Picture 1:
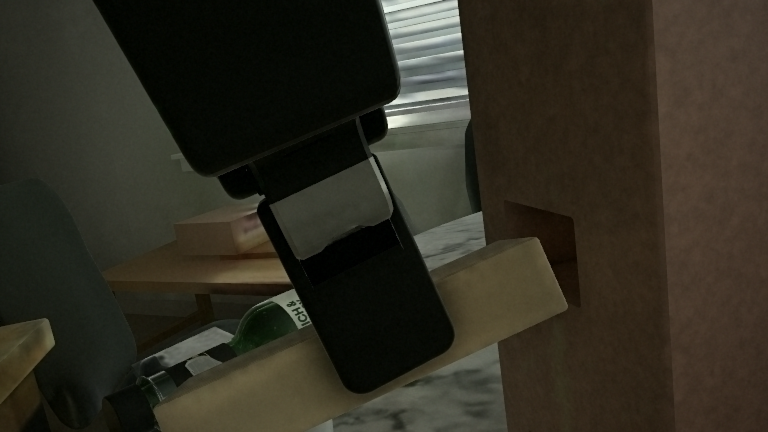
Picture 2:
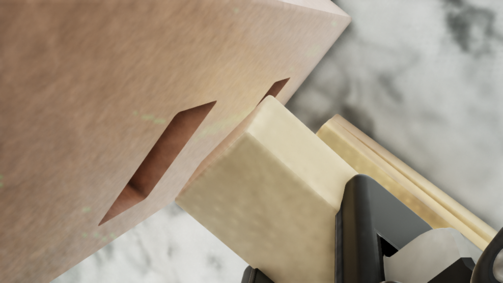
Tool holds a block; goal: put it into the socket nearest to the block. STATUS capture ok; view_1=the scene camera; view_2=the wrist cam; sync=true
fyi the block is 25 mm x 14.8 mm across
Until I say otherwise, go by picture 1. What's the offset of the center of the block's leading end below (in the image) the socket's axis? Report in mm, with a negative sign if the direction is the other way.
4.1
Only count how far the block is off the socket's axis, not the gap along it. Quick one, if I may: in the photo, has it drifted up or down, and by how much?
Down, 4.1 mm
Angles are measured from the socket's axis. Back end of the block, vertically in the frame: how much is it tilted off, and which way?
10°, down
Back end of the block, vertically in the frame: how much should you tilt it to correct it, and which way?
10°, up
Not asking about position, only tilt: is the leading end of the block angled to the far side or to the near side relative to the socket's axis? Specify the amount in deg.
Near side, 10°
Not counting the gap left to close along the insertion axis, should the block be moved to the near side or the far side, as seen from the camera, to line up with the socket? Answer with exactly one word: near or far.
far
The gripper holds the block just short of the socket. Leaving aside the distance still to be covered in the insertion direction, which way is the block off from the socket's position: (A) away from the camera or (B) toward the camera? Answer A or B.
B
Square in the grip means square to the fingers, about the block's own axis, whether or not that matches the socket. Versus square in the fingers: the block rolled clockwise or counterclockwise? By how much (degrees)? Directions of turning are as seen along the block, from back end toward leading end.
Counterclockwise, 12°
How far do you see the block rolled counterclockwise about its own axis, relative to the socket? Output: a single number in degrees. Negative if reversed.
15
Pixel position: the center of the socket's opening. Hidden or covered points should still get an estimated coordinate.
(538, 249)
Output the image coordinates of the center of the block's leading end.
(531, 270)
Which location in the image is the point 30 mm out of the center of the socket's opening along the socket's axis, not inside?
(414, 278)
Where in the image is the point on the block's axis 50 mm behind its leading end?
(306, 372)
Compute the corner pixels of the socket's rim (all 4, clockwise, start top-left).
(503, 199), (573, 217), (581, 309), (511, 274)
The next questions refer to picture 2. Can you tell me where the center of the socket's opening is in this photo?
(159, 161)
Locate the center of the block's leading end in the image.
(220, 147)
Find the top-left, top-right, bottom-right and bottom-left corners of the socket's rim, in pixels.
(177, 112), (218, 99), (146, 198), (96, 227)
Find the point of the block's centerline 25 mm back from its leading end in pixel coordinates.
(314, 229)
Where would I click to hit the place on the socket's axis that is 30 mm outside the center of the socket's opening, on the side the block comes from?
(271, 261)
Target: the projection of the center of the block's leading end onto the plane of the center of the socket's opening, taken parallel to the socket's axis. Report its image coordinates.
(189, 120)
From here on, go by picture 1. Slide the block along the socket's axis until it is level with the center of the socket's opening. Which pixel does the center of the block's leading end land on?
(566, 262)
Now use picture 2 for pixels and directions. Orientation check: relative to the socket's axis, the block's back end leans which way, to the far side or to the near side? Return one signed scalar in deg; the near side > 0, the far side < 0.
-14
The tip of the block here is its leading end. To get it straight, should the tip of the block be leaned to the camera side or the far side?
Lean it 14° to the far side.
